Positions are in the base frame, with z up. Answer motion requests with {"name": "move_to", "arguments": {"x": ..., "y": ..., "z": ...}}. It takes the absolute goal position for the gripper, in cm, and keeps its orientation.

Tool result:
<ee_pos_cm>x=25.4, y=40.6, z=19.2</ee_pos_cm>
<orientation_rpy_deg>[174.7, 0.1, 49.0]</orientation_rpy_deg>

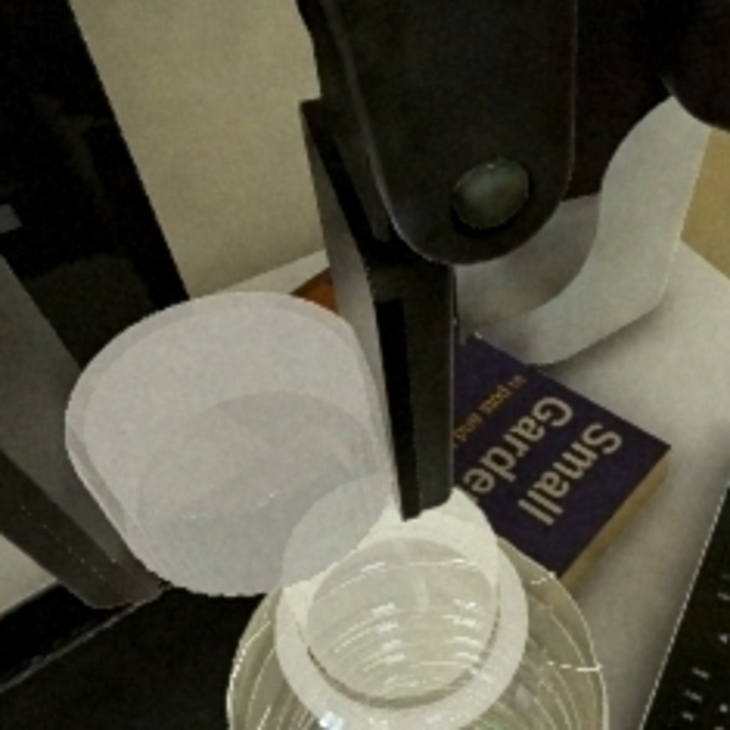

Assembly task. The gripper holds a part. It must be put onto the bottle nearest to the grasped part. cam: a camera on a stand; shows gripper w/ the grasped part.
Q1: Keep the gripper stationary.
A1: {"name": "move_to", "arguments": {"x": 25.4, "y": 40.6, "z": 19.2}}
